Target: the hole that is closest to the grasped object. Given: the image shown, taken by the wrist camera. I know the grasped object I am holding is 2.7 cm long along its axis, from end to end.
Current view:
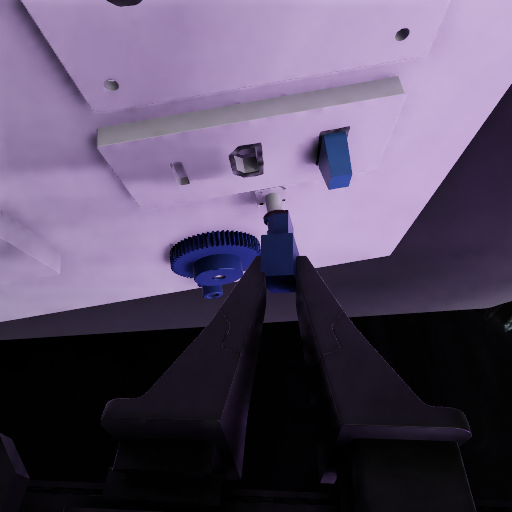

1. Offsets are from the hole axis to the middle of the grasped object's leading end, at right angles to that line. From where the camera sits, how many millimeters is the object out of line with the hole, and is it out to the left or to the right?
9 mm, to the right
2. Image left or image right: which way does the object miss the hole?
Image right
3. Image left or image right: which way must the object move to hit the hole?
Image left
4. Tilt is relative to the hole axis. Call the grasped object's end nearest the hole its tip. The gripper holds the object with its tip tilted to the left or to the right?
The tip is tilted to the right.
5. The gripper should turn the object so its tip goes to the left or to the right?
So the tip goes to the left.
